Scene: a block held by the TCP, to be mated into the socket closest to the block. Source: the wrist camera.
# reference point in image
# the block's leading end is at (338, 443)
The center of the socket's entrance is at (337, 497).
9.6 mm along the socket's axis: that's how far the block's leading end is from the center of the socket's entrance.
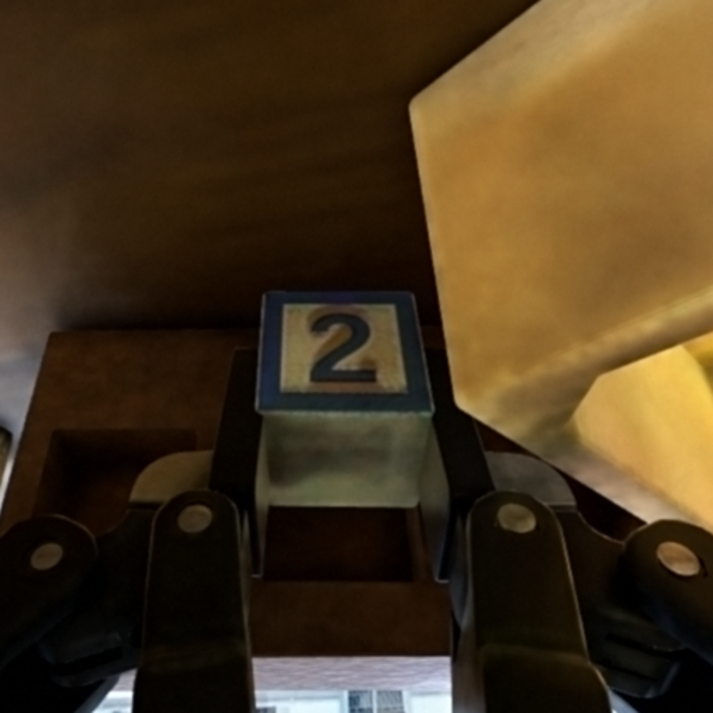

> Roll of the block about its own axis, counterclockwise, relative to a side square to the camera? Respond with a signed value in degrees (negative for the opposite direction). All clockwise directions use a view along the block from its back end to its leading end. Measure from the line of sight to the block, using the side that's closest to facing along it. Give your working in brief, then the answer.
Across its leading end, its midline runs from (268, 443) to (409, 443)
Square to the camera, that would run from (268, 439) to (409, 447)
So it's rolled about 4° counterclockwise
=> 4
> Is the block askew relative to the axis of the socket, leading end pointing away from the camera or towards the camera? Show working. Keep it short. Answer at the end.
If it were straight, the block would be seen about 27° from end-on
It's seen about 36° from end-on
Its back end leans 36 - 27 = 9° away from the camera, so its leading end points towards the camera
=> towards
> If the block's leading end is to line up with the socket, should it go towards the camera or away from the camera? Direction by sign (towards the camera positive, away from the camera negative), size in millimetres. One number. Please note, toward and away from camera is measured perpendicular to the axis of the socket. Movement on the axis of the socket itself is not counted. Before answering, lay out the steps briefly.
Leading end at (338, 443), socket at (337, 497)
Gap along the axis ≈ 9.6 mm
Pushed straight in, it lands at (337, 463)
Its miss has a component of 34.8 px away from the camera
Scale that way ≈ 4.29 px/mm
Offset = 34.8 / 4.29 = 8.1 mm
=> 8.1
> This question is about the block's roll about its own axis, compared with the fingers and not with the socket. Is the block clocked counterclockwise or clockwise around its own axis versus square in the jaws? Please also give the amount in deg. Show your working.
Across its leading end, its midline runs from (268, 443) to (409, 443)
Square in the fingers, that would run from (268, 443) to (409, 443)
So it's rolled about 0°
=> 0°
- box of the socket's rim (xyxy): [255, 424, 426, 582]
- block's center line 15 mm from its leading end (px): (340, 398)
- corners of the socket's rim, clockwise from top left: (261, 426), (408, 424), (426, 581), (255, 582)
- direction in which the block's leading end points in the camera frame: [0.02, 0.73, 0.69]
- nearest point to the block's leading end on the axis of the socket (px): (338, 479)
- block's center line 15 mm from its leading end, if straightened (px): (340, 408)
